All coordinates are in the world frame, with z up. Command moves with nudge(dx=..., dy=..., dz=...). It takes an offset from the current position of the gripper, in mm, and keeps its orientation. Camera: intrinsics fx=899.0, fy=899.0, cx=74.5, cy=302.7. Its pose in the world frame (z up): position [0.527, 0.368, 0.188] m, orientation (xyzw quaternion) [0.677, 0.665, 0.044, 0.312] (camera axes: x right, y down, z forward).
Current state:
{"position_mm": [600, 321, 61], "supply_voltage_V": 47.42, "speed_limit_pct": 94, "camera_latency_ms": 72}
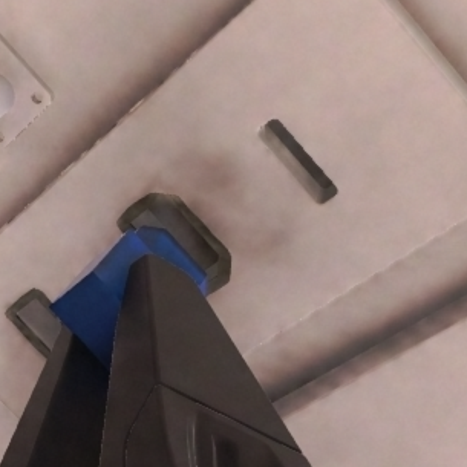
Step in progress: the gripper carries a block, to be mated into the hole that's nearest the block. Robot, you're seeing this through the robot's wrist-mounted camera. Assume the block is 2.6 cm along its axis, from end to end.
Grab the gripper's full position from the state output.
[600, 321, 61]
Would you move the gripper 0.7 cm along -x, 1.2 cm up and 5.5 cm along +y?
nudge(dx=-7, dy=55, dz=12)
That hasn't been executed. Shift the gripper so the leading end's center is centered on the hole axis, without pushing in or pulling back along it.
nudge(dx=0, dy=-1, dz=0)
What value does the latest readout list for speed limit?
94%
